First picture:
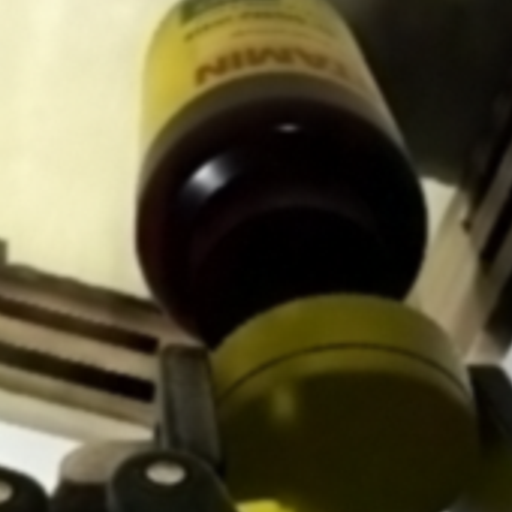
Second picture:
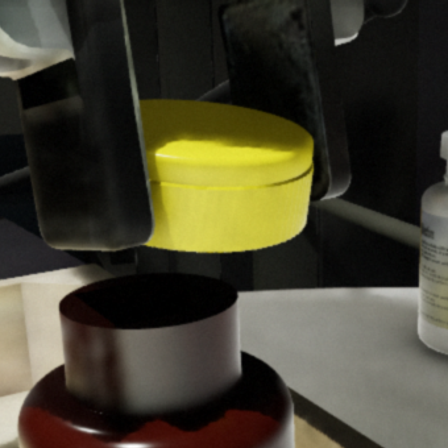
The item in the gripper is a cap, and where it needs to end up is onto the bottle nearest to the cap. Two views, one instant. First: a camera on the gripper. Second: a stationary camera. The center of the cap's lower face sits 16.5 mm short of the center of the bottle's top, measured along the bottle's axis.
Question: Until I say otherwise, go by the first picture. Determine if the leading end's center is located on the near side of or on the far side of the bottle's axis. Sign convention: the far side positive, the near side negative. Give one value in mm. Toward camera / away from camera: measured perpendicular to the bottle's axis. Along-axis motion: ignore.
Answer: 7.8
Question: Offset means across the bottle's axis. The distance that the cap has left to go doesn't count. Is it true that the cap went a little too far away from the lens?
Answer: Yes
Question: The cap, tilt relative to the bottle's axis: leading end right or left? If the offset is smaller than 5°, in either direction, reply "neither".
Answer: neither
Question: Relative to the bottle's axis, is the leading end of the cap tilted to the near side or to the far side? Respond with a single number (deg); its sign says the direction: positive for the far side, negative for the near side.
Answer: -10.4
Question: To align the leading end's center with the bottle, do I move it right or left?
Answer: left
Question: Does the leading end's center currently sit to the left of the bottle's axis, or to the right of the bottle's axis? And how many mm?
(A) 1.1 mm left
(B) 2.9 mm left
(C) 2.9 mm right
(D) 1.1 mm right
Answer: C
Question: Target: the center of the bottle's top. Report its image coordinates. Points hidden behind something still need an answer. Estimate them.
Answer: (294, 299)
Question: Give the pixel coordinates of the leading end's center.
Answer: (333, 396)
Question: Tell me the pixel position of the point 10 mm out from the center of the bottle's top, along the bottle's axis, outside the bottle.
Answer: (300, 332)
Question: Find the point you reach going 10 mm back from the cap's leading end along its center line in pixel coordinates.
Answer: (339, 447)
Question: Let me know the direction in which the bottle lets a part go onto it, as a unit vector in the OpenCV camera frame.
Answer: [0.03, -0.54, 0.84]
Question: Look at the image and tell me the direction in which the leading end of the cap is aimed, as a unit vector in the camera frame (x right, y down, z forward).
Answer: [0.03, -0.69, 0.73]
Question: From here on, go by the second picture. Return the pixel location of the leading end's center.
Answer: (189, 207)
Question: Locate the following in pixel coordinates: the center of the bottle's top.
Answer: (148, 298)
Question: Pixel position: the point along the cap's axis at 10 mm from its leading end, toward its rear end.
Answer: (194, 151)
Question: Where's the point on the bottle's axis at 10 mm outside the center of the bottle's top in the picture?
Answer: (145, 244)
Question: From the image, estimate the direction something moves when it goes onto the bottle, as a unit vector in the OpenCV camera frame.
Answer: [0.05, 0.96, 0.27]
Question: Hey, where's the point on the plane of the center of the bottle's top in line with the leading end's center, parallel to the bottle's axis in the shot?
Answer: (194, 299)
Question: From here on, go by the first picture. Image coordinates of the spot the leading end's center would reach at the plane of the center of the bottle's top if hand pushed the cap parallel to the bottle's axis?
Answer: (320, 337)
